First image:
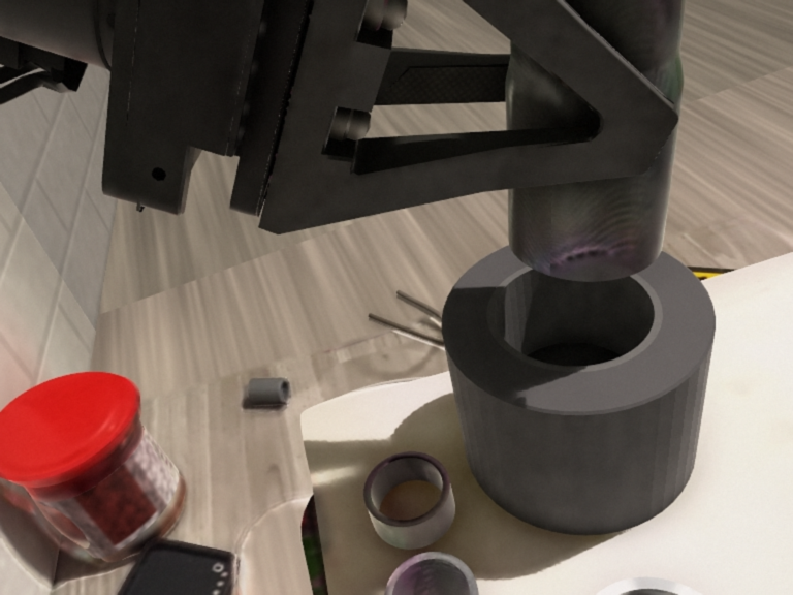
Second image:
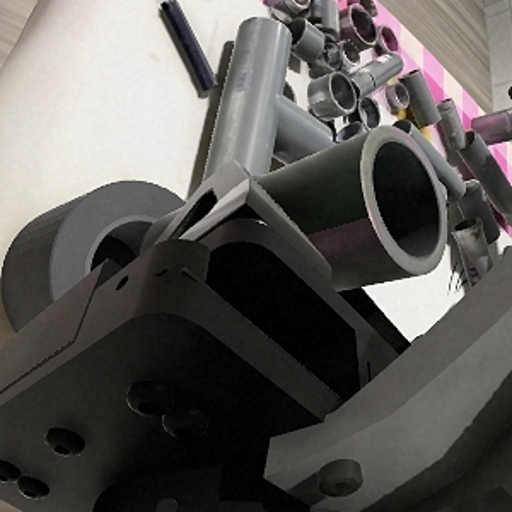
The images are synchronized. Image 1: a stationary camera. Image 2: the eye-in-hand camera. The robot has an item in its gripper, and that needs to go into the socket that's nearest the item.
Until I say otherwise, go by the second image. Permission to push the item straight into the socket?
No. Swing the item's tail end 5 degrees down in the image, pivoting on its leading end. Shift the item 2.0 mm down in the image and 2.8 mm towards the camera. Then push it straight in.
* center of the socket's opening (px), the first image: (571, 309)
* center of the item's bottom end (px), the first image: (583, 238)
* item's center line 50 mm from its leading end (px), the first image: (593, 46)
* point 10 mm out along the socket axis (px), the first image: (571, 283)
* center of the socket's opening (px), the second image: (143, 278)
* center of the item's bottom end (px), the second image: (188, 266)
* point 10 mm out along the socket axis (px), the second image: (157, 276)
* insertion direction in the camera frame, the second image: [-0.54, 0.11, 0.83]
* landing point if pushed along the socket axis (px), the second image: (148, 272)
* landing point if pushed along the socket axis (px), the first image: (584, 309)
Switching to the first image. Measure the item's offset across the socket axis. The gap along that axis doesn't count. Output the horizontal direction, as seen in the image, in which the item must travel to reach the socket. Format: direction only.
left
